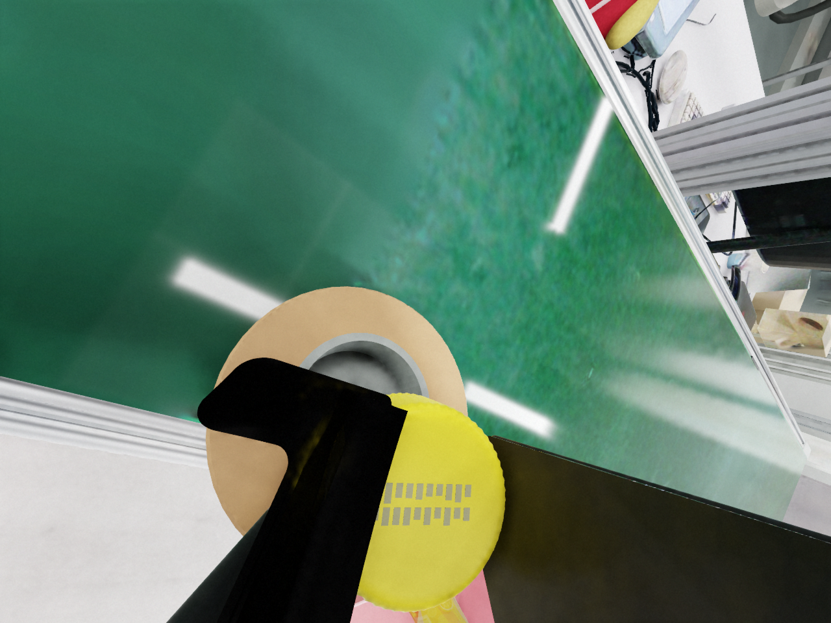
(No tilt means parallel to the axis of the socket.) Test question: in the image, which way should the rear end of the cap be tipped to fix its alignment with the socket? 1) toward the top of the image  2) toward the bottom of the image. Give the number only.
1
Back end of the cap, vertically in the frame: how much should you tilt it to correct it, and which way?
12°, up
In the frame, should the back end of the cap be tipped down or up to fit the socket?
up
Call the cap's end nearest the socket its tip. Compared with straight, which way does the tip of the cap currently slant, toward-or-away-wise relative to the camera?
Away from the camera
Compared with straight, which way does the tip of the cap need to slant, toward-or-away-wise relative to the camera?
Toward the camera
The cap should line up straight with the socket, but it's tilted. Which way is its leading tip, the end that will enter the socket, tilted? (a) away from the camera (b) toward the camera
a
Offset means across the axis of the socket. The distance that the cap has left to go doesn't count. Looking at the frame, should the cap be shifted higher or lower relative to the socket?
Higher
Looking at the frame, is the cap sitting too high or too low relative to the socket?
Too low
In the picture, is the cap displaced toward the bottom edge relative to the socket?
Yes
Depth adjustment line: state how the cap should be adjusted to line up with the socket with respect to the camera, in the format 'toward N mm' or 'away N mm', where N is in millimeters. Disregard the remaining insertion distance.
toward 5 mm
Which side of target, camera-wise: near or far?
Far.
